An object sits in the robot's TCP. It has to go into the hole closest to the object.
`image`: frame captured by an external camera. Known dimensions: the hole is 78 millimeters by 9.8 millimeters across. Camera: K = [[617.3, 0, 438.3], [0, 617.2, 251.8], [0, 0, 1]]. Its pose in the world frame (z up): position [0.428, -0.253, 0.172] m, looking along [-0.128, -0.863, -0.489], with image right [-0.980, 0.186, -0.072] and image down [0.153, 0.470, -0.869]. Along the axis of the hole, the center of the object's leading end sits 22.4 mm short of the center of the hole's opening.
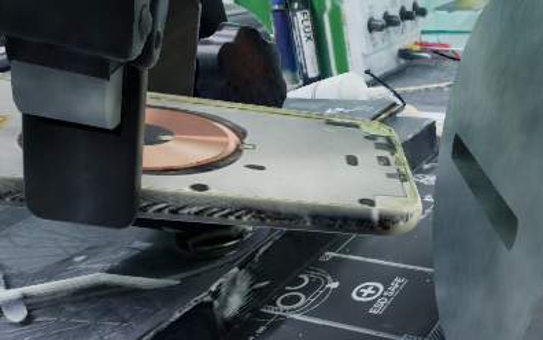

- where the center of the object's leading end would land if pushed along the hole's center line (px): (477, 179)
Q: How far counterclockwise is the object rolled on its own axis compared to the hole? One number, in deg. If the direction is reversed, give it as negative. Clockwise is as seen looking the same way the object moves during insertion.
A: -2
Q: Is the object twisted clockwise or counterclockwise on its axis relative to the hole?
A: clockwise
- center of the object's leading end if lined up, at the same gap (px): (408, 175)
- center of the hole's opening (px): (478, 183)
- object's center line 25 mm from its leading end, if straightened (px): (325, 163)
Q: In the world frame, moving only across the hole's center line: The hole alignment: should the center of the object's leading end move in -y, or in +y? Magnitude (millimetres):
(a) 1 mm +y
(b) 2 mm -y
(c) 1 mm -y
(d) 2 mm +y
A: d
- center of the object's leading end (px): (408, 172)
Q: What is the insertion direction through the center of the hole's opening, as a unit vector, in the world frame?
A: [-0.97, 0.00, -0.25]
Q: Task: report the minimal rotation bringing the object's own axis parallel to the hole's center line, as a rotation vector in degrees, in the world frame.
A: [0, 0, 0]
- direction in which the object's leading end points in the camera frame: [0.97, 0.07, 0.25]
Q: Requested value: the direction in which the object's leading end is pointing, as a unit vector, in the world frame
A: [-0.97, 0.00, -0.25]
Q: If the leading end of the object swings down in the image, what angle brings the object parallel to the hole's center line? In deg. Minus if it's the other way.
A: 0
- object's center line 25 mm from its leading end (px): (325, 163)
